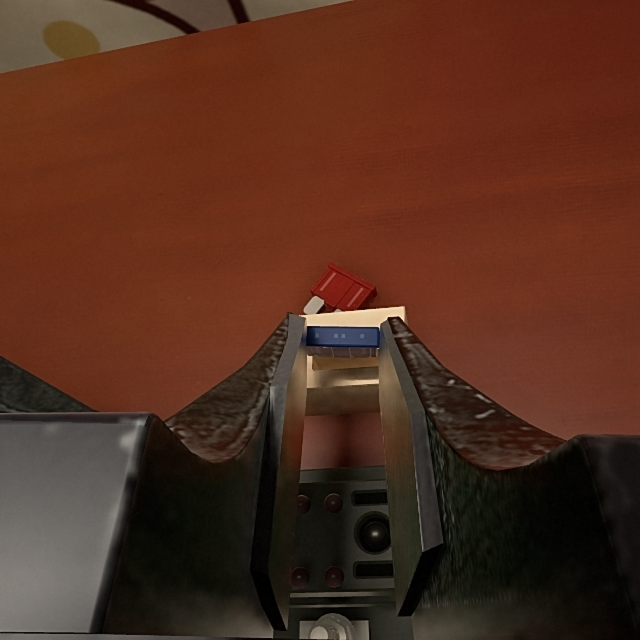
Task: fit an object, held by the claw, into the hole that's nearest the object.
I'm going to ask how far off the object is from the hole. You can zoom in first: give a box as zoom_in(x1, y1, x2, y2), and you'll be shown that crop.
zoom_in(240, 290, 370, 420)
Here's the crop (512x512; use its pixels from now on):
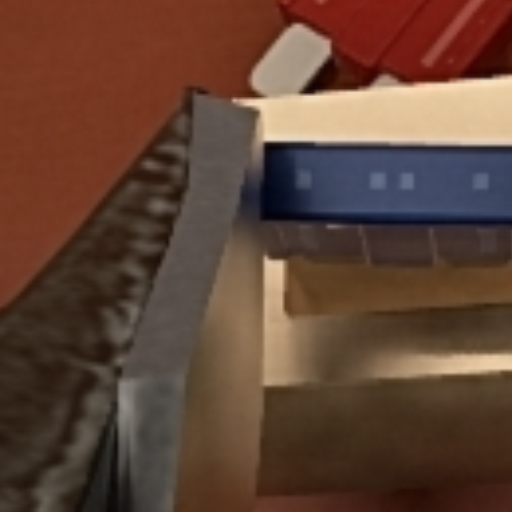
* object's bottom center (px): (407, 261)
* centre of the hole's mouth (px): (418, 275)
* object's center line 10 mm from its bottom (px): (400, 222)
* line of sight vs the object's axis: 14.9°
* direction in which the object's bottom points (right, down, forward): [0.08, 0.31, 0.95]
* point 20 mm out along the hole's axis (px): (363, 144)
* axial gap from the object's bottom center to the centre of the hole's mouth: 0.23 cm
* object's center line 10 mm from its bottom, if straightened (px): (380, 197)
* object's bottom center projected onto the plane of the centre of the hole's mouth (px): (413, 275)
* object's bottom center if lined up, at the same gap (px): (412, 261)
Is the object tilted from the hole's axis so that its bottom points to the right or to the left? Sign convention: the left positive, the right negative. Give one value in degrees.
+3.3
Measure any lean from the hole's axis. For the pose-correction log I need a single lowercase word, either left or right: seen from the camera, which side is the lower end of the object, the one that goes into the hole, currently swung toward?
left
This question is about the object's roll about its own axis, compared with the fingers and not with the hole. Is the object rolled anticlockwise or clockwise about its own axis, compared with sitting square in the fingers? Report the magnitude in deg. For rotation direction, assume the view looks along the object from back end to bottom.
1.2° clockwise
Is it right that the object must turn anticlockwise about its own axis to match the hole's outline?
yes
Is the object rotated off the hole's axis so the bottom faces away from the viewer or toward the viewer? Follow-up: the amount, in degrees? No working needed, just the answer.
12.5° away
